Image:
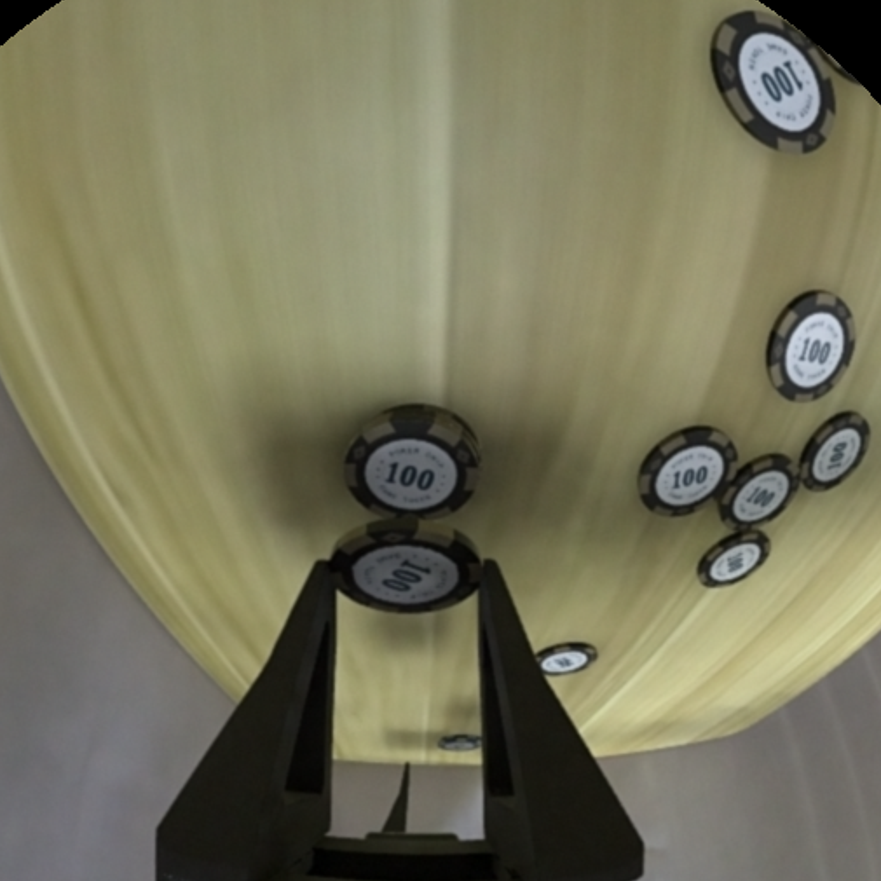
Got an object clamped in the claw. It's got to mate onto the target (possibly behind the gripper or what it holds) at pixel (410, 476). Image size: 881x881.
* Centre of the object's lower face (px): (406, 567)
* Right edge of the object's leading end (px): (481, 570)
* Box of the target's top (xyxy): [344, 420, 478, 523]
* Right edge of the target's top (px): (478, 481)
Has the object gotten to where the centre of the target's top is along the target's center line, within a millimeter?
No
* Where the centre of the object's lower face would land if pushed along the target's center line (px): (410, 492)
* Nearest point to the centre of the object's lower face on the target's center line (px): (405, 552)
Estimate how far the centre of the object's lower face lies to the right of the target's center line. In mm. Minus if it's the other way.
0
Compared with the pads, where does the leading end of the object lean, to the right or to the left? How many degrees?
Unclear from this view: probably between 4° left and 29° right. I'd look again from closer, or from another side.
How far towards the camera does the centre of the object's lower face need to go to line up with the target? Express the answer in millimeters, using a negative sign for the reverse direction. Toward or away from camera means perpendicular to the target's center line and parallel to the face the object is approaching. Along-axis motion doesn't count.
+6
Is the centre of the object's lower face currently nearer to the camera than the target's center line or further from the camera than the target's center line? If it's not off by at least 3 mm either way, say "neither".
Further
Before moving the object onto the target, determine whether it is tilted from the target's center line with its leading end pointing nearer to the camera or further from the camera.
Nearer
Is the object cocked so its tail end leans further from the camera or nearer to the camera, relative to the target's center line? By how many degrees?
3° further
